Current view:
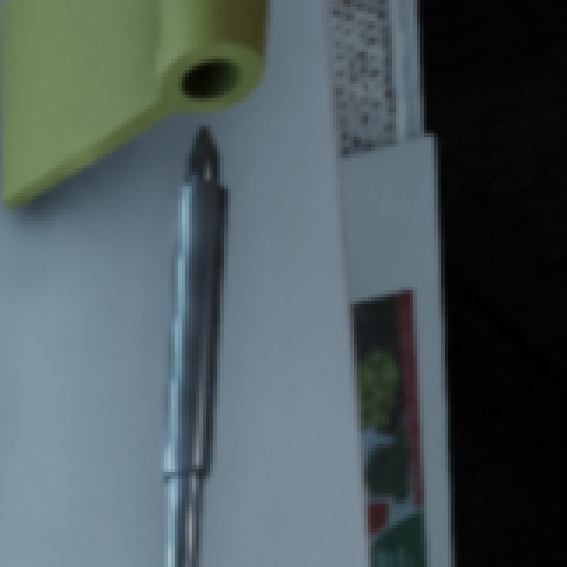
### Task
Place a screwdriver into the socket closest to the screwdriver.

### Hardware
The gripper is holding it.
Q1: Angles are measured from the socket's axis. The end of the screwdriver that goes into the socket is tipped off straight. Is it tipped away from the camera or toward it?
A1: away
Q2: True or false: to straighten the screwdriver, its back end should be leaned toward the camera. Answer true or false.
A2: false
